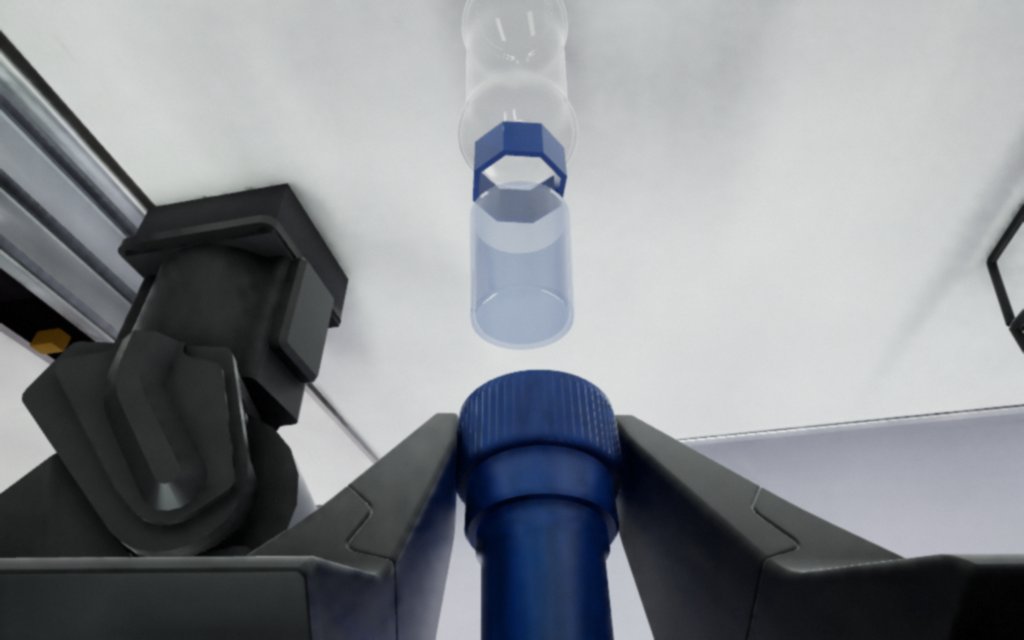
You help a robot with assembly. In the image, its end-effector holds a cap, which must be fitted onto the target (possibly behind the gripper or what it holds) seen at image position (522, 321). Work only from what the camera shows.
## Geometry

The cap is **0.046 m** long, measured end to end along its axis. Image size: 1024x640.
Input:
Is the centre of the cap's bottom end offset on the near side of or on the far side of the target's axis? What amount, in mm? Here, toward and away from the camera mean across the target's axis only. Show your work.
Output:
Leading end at (536, 421), target at (522, 321)
Gap along the axis ≈ 19.7 mm
Pushed straight on, it lands at (532, 333)
Its miss has a component of 12.2 px to the far side
Scale that way ≈ 3.03 px/mm
Offset = 12.2 / 3.03 = 4.0 mm
Answer: 4.0 mm to the far side
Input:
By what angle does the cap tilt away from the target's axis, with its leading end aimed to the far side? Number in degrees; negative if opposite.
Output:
+11
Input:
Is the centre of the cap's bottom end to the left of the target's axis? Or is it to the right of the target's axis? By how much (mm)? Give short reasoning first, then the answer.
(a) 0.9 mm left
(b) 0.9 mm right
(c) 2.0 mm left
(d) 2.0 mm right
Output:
Leading end at (536, 421), target at (522, 321)
Gap along the axis ≈ 19.7 mm
Pushed straight on, it lands at (532, 333)
Its miss has a component of 9.9 px right
Scale that way ≈ 5.07 px/mm
Offset = 9.9 / 5.07 = 2.0 mm
Answer: d
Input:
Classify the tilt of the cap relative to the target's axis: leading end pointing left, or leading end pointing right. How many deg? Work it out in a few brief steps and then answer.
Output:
Leading end at (536, 421)
30 mm back along its center line: (544, 586)
If it were straight, that would be at (542, 600)
The difference has a component of 1.6 px right
At about 6.8 px/mm, that's 1.6 / 6.8 = 0.2 mm
Its tail end leans asin(0.2 / 30) = 0° that way
Answer: 0°
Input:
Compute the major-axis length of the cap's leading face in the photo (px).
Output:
155
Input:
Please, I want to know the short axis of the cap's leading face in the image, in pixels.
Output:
98
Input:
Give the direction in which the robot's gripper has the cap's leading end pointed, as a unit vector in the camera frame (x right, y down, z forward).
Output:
[-0.01, -0.67, 0.74]
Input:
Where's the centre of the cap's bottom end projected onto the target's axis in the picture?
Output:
(524, 411)
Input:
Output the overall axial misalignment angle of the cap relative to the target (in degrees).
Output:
11
